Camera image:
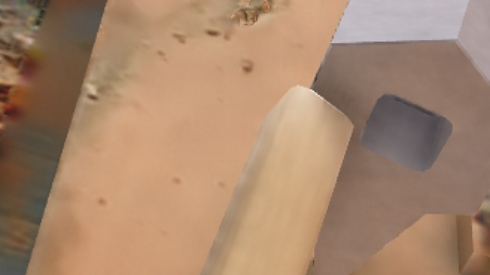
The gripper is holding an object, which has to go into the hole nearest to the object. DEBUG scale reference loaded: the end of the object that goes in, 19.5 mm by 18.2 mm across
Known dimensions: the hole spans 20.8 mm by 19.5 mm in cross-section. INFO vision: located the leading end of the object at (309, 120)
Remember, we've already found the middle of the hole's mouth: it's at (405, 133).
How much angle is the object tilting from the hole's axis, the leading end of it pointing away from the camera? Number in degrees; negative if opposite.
4.4
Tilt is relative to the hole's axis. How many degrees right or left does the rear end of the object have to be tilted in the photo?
2.1° left.
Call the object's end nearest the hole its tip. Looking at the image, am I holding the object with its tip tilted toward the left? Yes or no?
Yes
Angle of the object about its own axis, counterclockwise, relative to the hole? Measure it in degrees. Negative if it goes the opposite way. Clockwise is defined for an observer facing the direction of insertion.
-15.8
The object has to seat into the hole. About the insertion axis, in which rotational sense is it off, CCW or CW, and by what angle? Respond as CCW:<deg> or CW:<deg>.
CW:15.8
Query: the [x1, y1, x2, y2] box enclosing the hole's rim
[354, 89, 457, 175]
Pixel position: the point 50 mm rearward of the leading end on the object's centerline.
(266, 239)
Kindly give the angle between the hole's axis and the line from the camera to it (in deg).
37.4°
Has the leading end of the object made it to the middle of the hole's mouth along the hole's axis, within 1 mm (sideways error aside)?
No
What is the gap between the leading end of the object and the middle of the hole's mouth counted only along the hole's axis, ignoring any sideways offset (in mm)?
8.6 mm
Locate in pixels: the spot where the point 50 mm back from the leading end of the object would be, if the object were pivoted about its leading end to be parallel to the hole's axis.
(254, 248)
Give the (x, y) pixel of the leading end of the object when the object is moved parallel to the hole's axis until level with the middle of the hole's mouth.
(317, 100)
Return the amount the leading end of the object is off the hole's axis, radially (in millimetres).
24.2 mm
